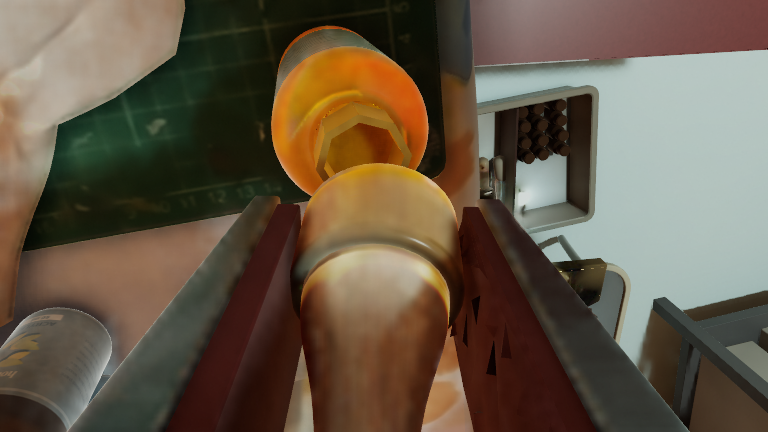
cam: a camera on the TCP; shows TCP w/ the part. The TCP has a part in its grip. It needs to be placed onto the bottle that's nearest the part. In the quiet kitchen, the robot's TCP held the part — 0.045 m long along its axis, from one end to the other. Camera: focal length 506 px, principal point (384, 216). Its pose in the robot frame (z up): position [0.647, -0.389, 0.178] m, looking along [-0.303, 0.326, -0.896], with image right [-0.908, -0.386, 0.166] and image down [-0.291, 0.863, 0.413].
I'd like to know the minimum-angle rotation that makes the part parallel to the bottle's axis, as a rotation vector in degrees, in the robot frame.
[14, -6, 0]
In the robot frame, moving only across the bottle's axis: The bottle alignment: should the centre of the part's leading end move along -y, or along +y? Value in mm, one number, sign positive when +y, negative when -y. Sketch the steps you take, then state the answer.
Move right ≈ 1.6 mm, along [-0.74, -0.67, 0.00]
Move to the far side ≈ -2.9 mm, along [-0.67, 0.74, 0.00]
y: 1.6 × -0.67 + -2.9 × 0.74 = -3.2 mm
Answer: -3.2
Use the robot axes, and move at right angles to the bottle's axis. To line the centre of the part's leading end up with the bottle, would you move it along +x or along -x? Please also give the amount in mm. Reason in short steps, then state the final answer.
Move right ≈ 1.6 mm, along [-0.74, -0.67, 0.00]
Move to the far side ≈ -2.9 mm, along [-0.67, 0.74, 0.00]
x: 1.6 × -0.74 + -2.9 × -0.67 = 0.8 mm
Answer: +x, 0.8 mm
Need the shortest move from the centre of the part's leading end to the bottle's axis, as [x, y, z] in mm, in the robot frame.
[0.8, -3.2, 0.0]
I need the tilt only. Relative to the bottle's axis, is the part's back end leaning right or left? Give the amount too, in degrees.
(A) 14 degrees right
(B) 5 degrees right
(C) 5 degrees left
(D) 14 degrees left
D
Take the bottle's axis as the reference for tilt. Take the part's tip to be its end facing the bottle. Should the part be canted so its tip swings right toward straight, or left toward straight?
Left
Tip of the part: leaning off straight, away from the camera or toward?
Toward
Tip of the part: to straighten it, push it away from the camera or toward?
Away
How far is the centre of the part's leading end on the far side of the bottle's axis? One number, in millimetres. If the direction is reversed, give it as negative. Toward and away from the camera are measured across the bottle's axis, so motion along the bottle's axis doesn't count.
2.9
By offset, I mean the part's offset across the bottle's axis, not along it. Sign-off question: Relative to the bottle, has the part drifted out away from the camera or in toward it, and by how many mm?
Out away from the camera, 2.9 mm
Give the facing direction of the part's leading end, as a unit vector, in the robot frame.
[-0.11, -0.25, -0.96]
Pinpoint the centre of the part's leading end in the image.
(380, 228)
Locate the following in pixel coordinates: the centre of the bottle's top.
(364, 162)
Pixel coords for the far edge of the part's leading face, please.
(403, 282)
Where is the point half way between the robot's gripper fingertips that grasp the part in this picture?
(377, 270)
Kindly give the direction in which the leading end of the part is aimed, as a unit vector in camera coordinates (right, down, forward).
[0.03, -0.58, 0.82]
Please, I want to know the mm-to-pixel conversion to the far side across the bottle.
5.1
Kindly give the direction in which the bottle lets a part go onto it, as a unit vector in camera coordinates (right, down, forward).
[-0.17, -0.41, 0.90]
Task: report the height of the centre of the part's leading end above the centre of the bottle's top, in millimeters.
21.4 mm
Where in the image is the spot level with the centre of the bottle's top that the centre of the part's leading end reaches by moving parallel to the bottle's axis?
(361, 179)
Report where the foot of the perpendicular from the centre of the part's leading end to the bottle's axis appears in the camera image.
(383, 208)
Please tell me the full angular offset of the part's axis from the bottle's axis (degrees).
15 degrees
